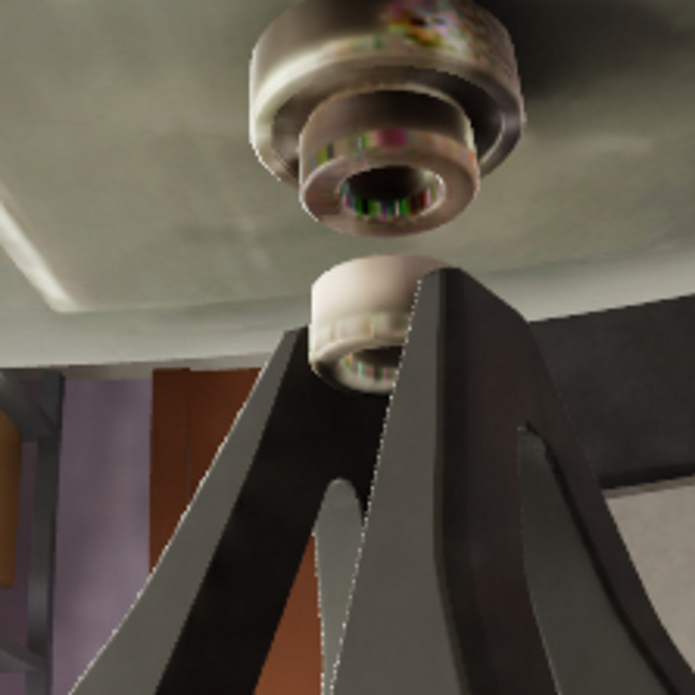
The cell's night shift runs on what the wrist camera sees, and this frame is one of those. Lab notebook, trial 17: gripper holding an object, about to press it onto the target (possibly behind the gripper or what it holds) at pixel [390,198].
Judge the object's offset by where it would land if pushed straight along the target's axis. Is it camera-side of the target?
Yes.

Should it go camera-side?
No.

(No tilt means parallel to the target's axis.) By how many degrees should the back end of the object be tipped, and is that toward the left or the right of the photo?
4°, toward the right.
